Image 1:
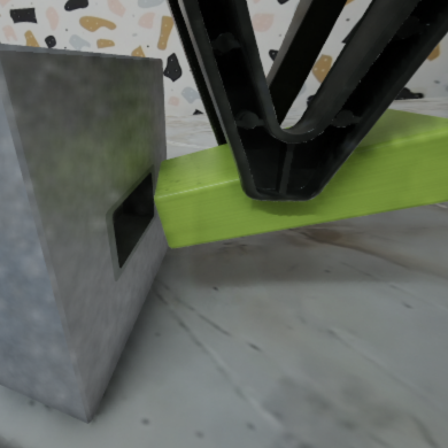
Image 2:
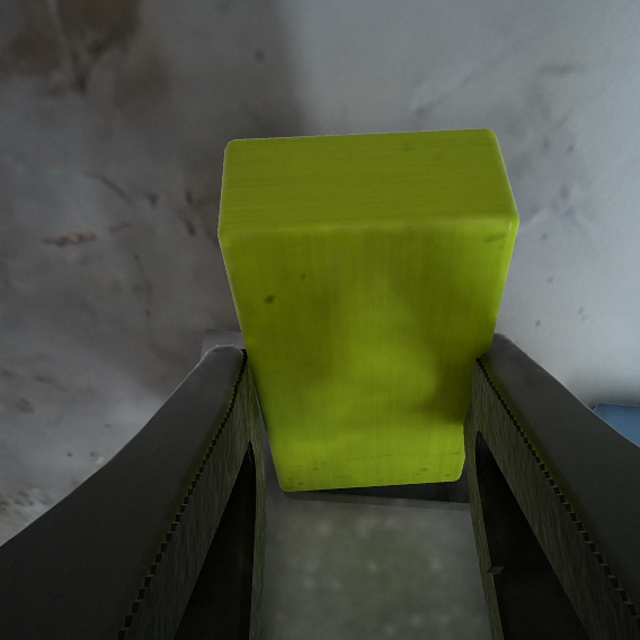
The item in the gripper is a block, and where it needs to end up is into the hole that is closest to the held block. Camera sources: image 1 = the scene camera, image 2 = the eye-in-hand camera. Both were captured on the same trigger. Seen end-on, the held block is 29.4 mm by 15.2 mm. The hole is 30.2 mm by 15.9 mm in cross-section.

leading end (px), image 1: (163, 199)
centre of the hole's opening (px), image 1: (137, 214)
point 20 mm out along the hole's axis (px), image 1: (210, 221)
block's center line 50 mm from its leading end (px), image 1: (370, 153)
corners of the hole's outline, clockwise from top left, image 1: (151, 170), (154, 215), (119, 270), (111, 213)
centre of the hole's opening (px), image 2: (387, 461)
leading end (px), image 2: (368, 447)
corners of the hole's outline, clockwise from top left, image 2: (303, 421), (461, 435), (475, 503), (302, 491)
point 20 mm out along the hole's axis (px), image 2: (413, 381)
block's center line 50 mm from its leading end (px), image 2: (365, 233)
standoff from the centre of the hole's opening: 6 mm
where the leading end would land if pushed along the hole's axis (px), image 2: (360, 472)
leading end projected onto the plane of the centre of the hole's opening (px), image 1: (142, 198)
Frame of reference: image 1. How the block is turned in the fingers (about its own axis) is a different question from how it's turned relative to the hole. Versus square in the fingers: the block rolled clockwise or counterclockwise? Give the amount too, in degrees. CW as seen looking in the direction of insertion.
counterclockwise, 1.1°
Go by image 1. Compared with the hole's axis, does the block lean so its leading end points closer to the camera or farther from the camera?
closer
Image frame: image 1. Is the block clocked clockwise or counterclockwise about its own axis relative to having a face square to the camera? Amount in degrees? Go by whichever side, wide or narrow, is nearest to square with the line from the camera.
counterclockwise, 23.5°
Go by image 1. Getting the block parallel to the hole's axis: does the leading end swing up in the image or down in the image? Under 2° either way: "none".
up
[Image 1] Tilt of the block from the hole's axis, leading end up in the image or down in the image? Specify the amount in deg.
down, 16.8°
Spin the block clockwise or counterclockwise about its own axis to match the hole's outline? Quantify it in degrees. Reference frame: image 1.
clockwise, 1.5°
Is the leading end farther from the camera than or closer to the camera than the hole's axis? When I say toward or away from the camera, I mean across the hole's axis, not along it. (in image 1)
farther
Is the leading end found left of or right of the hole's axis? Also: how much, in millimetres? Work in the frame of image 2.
left, 4 mm
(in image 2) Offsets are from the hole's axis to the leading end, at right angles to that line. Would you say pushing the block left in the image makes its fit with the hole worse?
Yes
